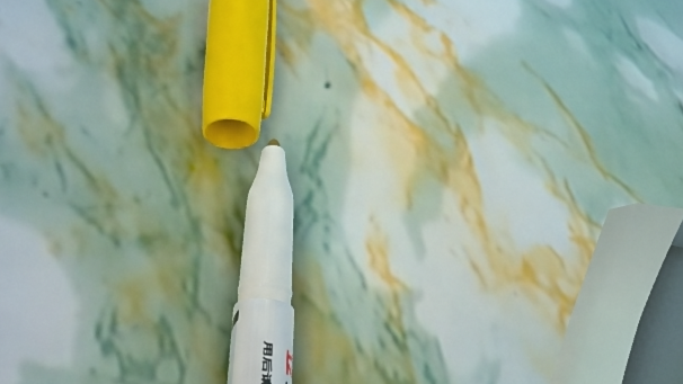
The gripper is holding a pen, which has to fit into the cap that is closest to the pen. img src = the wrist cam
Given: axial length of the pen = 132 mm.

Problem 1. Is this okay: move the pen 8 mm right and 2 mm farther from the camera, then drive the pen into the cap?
No. That move goes the wrong way. Tilt the pen's tail end 3 degrees closer to the camera, pivoting on its leading end. Shift the pen 8 mm left and 2 mm farther from the camera. Then push it straight in.
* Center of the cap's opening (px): [230, 134]
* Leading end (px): [274, 139]
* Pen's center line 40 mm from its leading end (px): [261, 351]
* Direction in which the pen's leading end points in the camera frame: [0.05, -0.89, 0.46]
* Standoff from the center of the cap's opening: 2 mm
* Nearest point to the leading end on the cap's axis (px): [230, 144]
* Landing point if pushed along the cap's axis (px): [274, 129]
